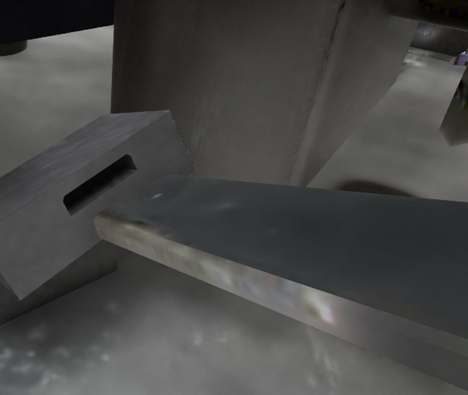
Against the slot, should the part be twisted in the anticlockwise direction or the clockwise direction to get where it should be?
anticlockwise
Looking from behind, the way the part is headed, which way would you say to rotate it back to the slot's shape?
Counterclockwise.
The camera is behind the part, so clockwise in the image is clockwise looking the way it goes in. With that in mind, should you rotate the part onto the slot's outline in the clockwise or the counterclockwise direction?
Rotate it in the counterclockwise direction.
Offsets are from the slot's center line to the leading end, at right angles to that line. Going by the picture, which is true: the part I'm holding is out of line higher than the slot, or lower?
lower
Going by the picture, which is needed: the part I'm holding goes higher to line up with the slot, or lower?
higher
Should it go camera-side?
No.
